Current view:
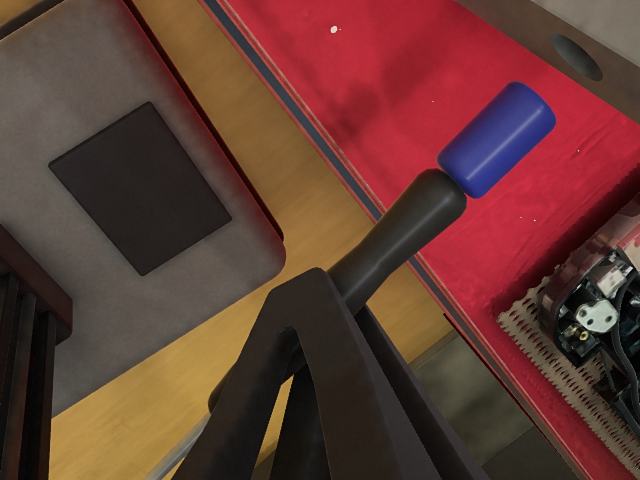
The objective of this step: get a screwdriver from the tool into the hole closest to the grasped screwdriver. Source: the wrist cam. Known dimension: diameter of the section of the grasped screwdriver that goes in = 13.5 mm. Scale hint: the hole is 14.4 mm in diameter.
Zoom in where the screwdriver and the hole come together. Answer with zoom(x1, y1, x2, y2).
zoom(320, 0, 640, 320)
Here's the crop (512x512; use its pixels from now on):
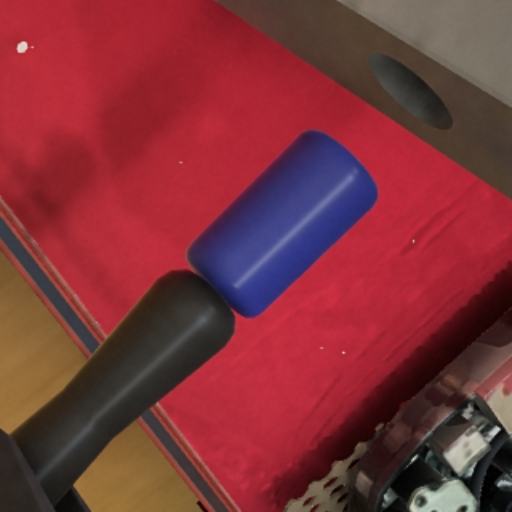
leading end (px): (346, 159)
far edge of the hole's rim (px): (398, 103)
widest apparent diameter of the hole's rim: 110 px
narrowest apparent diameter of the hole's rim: 33 px
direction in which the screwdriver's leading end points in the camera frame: [0.69, -0.71, -0.14]
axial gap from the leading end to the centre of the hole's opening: 13 mm
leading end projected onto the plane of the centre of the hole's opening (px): (417, 86)
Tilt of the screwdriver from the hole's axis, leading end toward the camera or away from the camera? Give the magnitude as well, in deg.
0 degrees
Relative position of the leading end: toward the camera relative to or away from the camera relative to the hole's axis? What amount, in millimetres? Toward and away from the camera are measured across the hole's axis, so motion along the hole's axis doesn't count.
toward, 4 mm
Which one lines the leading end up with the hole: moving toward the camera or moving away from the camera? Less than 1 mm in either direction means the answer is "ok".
away
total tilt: 1 degree
